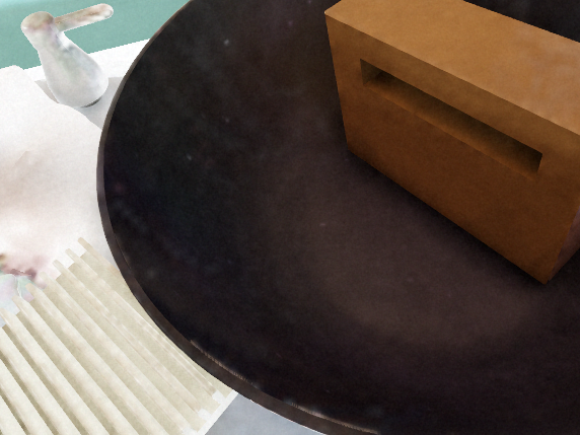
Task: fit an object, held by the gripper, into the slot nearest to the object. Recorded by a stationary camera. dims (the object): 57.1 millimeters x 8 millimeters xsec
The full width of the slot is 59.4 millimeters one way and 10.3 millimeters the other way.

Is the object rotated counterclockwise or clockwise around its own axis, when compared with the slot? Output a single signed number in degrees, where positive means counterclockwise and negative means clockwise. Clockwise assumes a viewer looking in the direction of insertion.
1
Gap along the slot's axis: 86.1 mm
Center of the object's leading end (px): (153, 302)
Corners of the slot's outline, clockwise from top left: (359, 58), (542, 153), (534, 182), (363, 85)
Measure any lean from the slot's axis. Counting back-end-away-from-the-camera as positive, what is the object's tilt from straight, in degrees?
-5 degrees
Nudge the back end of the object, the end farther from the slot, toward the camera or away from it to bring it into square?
Away from it
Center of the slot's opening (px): (438, 114)
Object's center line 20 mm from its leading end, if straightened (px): (74, 364)
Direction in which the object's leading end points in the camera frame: [0.63, -0.68, 0.37]
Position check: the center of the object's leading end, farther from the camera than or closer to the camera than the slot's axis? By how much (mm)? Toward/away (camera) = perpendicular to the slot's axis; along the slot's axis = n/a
4.7 mm farther
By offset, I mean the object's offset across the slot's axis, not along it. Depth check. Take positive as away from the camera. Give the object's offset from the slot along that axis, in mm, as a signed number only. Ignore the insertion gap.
+4.7
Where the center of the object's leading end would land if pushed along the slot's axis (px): (413, 98)
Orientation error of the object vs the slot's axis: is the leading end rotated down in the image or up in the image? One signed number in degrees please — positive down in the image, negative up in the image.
-8
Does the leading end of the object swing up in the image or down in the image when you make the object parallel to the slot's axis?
Down
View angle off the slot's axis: 55°
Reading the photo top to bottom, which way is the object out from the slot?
Toward the top
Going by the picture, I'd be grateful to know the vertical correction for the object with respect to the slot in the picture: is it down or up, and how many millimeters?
Down, 7.7 mm
